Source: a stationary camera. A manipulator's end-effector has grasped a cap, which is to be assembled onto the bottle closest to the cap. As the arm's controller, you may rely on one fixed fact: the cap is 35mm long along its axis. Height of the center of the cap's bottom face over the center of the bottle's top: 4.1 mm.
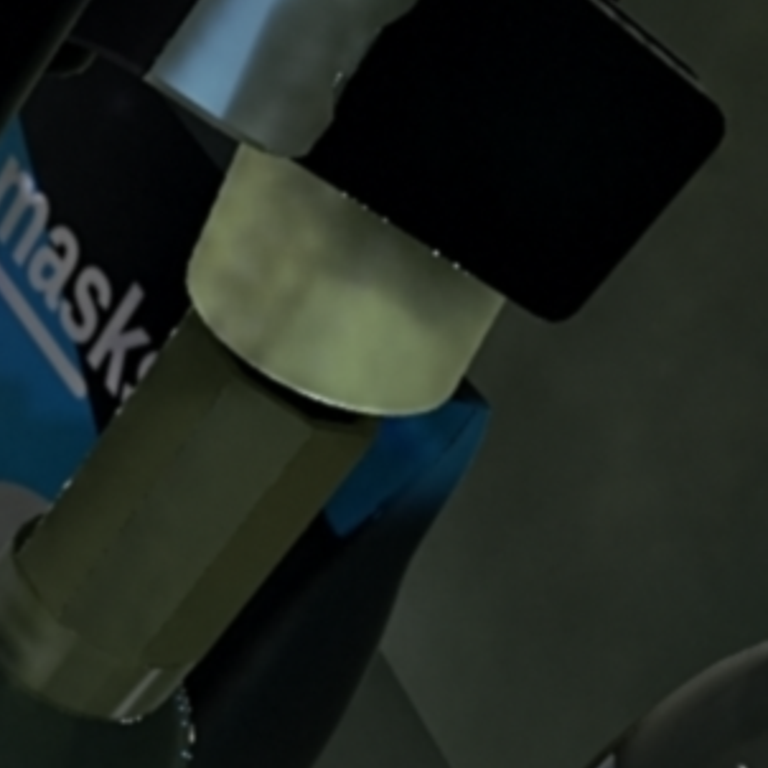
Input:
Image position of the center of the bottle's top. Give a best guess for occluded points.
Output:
(292, 359)
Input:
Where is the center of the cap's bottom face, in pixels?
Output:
(321, 336)
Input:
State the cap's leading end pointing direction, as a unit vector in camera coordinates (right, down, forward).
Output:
[-0.49, 0.75, 0.45]
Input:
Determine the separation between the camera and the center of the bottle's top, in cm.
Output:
14.2 cm
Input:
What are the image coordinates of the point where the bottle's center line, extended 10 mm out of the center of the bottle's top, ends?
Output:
(353, 276)
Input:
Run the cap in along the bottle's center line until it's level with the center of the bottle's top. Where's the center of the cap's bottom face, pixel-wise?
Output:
(295, 370)
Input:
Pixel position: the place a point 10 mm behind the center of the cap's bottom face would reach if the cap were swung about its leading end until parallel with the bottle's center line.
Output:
(384, 251)
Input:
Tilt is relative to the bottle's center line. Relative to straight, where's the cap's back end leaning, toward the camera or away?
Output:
It's leaning toward the camera.
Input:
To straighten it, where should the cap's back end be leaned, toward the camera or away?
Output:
It should be leaned away from the camera.
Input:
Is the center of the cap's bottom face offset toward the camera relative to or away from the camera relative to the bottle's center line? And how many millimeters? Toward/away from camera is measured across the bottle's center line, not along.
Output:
toward, 1.5 mm
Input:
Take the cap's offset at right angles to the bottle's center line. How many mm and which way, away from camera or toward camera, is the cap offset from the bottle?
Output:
1.5 mm toward the camera.
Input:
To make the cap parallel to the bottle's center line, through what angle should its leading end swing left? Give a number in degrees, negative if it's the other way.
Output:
10
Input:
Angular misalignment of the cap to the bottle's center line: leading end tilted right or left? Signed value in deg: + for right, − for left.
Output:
10
